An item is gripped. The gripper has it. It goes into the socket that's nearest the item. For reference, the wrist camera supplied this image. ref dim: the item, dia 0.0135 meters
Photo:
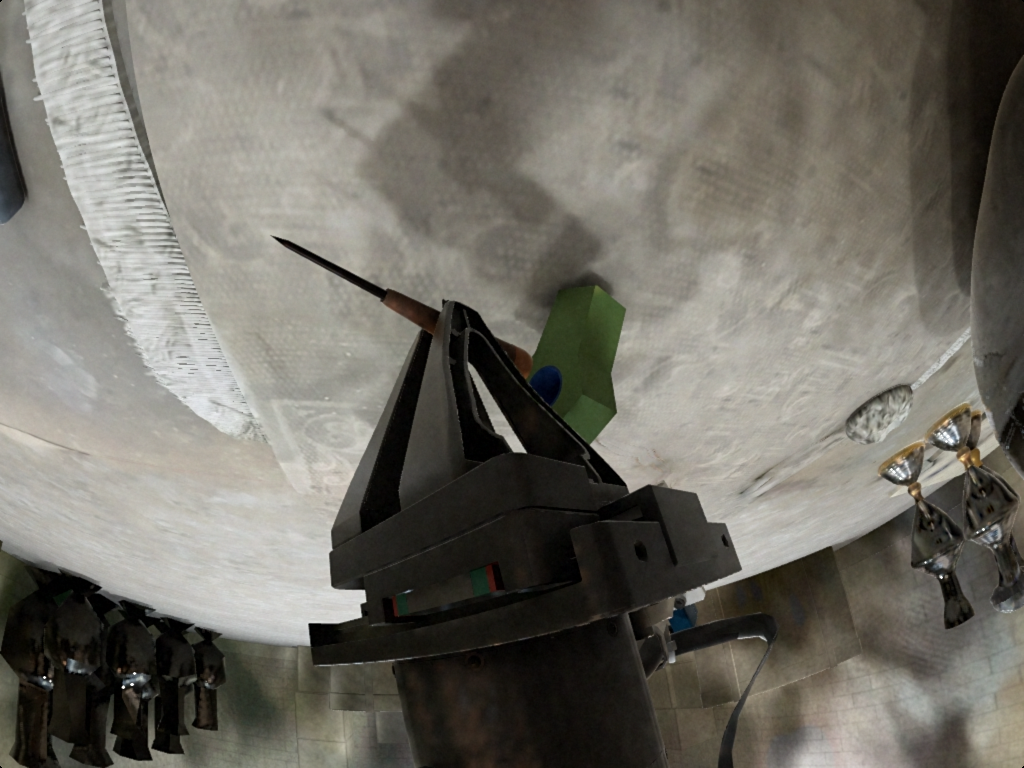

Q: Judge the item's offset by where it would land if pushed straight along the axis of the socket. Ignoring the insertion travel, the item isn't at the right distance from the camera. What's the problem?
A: It's too close to the camera.

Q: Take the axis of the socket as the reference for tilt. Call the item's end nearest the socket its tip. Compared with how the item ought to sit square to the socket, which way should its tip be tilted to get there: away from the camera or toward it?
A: Toward it

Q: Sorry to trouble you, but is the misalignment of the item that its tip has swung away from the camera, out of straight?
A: Yes

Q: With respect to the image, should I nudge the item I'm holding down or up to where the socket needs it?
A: down

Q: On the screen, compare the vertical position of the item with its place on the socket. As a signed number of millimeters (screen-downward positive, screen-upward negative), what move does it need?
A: +3 mm
